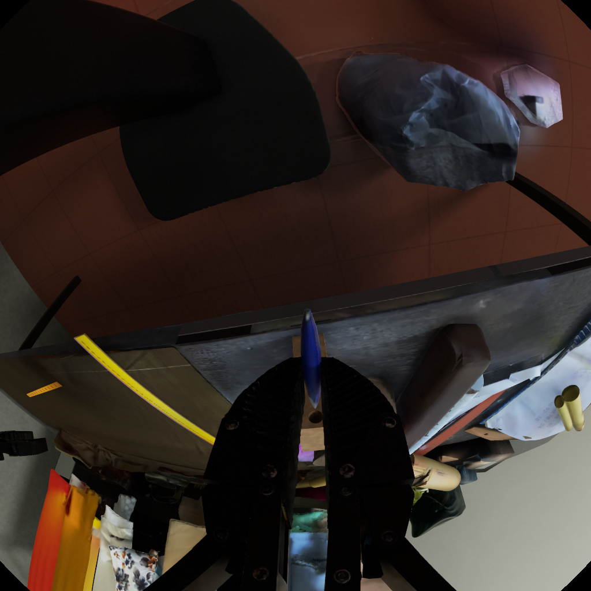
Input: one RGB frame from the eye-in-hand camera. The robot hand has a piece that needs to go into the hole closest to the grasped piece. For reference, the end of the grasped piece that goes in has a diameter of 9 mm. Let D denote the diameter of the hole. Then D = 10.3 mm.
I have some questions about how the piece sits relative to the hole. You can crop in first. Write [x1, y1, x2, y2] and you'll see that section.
[270, 360, 370, 460]
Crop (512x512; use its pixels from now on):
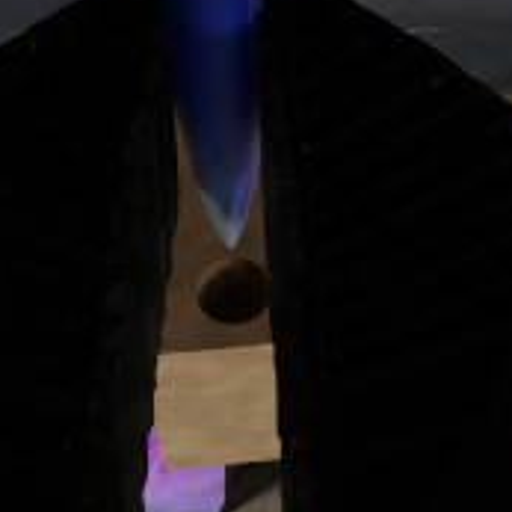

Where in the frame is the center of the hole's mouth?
(233, 290)

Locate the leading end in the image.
(230, 243)

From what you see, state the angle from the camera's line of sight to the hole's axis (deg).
24°

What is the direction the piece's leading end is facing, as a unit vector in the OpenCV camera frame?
[0.09, 0.75, 0.66]

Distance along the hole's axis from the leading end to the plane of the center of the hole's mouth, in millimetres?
22.6 mm

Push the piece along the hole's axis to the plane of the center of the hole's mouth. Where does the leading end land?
(236, 314)

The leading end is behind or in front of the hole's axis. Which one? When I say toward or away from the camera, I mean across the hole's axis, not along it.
In front

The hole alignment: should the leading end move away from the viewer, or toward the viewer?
Away

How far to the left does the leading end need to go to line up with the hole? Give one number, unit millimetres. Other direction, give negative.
0.1
